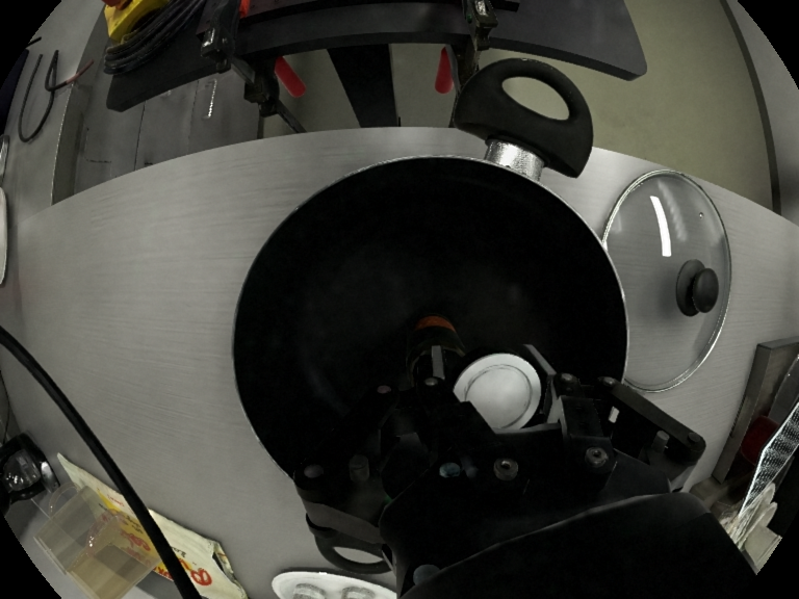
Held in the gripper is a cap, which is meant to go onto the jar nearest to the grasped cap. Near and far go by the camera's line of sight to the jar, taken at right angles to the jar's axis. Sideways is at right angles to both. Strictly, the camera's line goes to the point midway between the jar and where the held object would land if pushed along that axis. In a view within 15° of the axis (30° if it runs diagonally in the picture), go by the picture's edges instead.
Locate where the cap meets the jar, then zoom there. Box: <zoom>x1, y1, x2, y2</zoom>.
<zoom>360, 280, 580, 500</zoom>
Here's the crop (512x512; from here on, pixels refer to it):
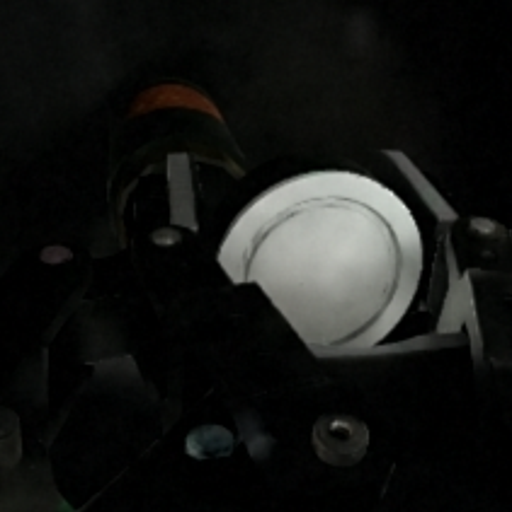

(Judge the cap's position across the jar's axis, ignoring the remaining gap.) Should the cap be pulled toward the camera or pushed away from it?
pushed

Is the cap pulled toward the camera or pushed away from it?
pulled

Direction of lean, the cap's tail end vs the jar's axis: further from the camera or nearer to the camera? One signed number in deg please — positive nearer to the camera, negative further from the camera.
3.1
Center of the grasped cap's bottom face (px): [302, 247]
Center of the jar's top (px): [188, 223]
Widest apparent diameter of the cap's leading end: 198 px
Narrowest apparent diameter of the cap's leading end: 174 px
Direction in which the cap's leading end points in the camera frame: [0.05, -0.11, 0.99]
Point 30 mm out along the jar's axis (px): [201, 279]
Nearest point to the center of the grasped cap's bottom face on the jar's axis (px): [203, 292]
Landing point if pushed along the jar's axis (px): [268, 186]
